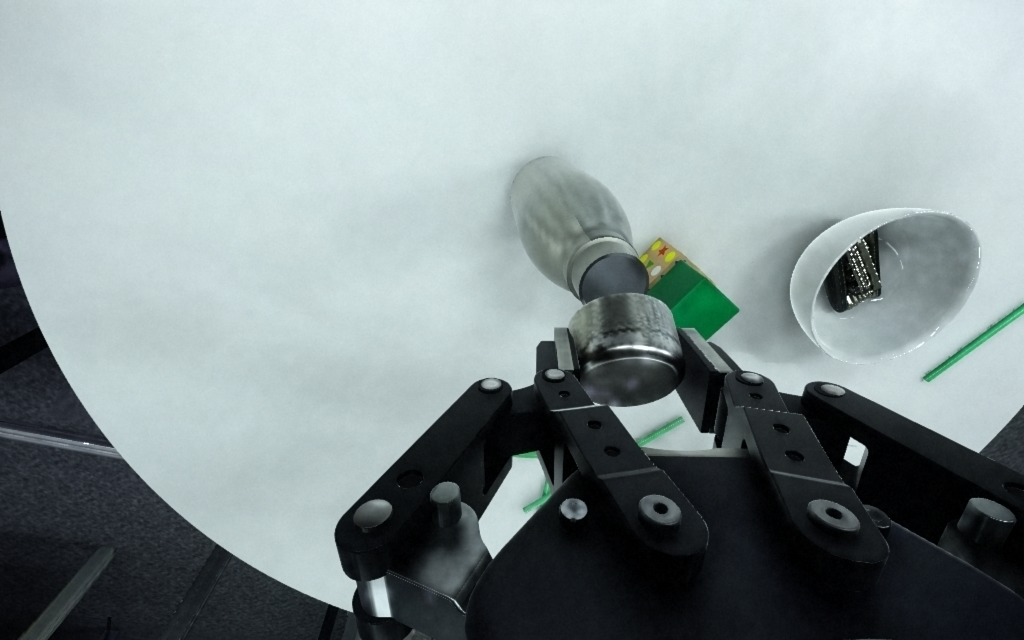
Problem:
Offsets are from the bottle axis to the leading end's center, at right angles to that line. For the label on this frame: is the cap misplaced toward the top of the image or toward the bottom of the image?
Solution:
Bottom
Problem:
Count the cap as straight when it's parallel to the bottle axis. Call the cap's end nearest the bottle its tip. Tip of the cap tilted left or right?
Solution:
Right
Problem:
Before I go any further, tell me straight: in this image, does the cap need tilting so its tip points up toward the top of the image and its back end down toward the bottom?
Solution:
No
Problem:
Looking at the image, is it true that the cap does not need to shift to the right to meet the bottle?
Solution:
No
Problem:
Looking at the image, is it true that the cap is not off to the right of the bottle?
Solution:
Yes
